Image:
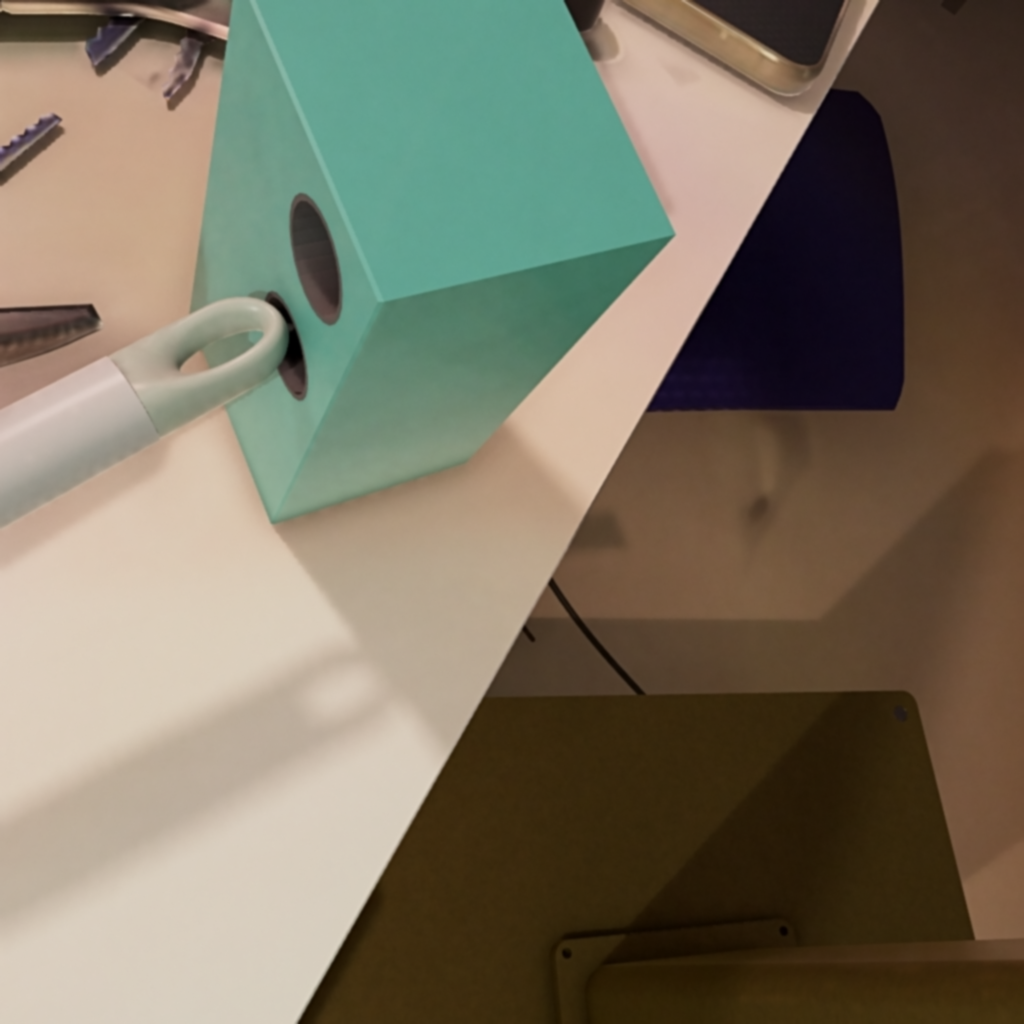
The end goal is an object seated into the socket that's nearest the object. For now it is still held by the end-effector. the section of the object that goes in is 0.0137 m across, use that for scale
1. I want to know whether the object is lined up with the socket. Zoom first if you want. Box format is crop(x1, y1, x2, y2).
crop(0, 130, 450, 580)
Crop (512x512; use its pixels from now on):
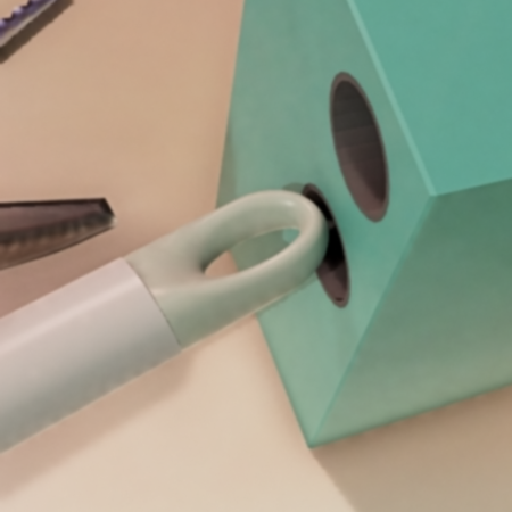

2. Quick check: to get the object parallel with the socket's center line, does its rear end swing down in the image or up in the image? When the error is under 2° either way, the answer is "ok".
Up

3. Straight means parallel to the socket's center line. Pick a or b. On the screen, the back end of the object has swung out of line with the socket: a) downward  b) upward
a

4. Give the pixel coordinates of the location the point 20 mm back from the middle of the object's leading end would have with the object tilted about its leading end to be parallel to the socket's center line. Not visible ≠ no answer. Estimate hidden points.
(168, 249)

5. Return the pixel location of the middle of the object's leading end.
(321, 214)

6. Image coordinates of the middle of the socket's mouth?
(325, 246)

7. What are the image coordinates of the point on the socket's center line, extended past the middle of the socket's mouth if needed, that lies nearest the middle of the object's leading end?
(319, 247)

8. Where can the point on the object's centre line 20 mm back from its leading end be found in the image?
(185, 287)

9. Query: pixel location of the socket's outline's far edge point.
(309, 249)

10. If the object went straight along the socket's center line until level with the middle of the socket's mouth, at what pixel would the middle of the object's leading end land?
(327, 213)

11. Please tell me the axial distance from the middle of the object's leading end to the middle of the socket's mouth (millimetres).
0.8

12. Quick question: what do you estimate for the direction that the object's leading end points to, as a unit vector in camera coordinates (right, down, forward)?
[0.77, -0.52, 0.35]

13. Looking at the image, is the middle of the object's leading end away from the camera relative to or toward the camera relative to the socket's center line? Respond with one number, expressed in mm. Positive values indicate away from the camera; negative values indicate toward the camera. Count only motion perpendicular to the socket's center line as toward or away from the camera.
-5.0

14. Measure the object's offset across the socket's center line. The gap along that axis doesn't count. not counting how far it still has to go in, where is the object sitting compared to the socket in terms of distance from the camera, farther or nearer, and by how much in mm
nearer, 5.0 mm
